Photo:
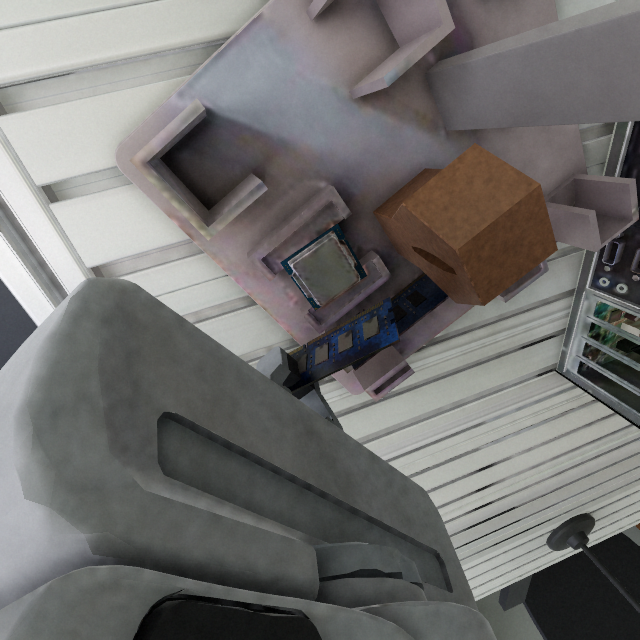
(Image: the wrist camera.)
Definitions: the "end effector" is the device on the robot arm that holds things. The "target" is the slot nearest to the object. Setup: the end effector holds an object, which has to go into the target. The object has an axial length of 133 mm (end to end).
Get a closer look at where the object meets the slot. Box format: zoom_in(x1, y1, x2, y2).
zoom_in(250, 110, 580, 440)
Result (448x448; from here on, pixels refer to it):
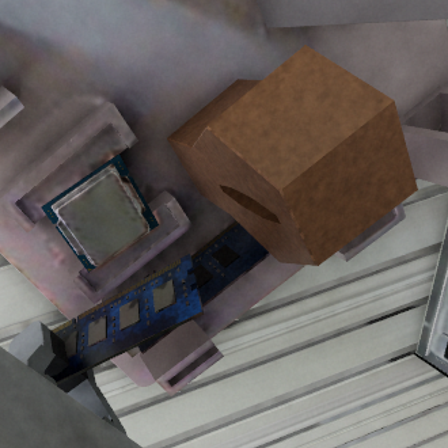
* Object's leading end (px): (196, 281)
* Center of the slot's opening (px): (247, 202)
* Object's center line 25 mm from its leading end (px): (136, 313)
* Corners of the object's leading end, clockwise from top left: (189, 253), (191, 256), (203, 313), (201, 311)
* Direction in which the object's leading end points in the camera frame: [0.78, -0.45, -0.43]
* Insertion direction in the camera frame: [0.78, -0.62, -0.09]

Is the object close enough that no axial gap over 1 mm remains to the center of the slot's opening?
No
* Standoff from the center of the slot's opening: 31.0 mm
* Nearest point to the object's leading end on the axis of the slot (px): (176, 258)
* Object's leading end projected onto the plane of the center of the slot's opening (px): (269, 224)

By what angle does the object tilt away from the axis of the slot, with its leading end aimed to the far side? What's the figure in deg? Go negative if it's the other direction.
-20

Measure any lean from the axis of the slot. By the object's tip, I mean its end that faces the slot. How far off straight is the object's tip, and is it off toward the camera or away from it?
20°, toward the camera

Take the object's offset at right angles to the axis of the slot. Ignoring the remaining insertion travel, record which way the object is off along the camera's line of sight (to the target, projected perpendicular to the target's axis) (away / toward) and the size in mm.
Toward, 3.9 mm

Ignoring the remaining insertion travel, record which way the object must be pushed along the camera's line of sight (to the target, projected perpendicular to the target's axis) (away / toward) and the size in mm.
Away, 3.9 mm

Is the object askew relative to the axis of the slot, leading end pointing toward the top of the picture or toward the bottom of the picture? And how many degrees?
10° down

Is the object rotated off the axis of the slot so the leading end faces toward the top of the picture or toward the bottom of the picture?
Down
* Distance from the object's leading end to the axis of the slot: 11.2 mm
